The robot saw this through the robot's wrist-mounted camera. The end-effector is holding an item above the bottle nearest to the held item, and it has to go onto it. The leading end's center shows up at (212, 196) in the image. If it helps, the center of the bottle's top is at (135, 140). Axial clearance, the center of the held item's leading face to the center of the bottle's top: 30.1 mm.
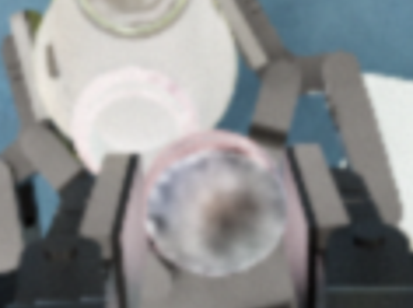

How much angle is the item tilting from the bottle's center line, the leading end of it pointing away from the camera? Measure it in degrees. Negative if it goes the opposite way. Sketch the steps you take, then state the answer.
If it were straight, the item would be seen about 24° from end-on
It's seen about 25° from end-on
Its rear end leans 25 - 24 = 1° further from the camera, so its leading end points nearer to the camera
=> -1
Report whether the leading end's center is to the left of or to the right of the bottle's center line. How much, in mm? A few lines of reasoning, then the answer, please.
Leading end at (212, 196), bottle at (135, 140)
Gap along the axis ≈ 30.1 mm
Pushed straight on, it lands at (208, 144)
Its miss has a component of 73.7 px to the right
Scale that way ≈ 4.28 px/mm
Offset = 73.7 / 4.28 = 17.2 mm
=> right, 17.2 mm
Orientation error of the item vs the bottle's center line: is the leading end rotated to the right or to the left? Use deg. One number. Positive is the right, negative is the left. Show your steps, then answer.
Leading end at (212, 196)
10 mm back along its center line: (213, 218)
If it were straight, that would be at (214, 217)
The difference has a component of 1.2 px to the left
At about 5.34 px/mm, that's 1.2 / 5.34 = 0.2 mm
Its rear end leans asin(0.2 / 10) = 1° that way, so its leading end points to the right
=> +1
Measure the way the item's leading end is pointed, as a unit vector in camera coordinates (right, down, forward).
[0.03, -0.20, 0.98]
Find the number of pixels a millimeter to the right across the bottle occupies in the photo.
4.3
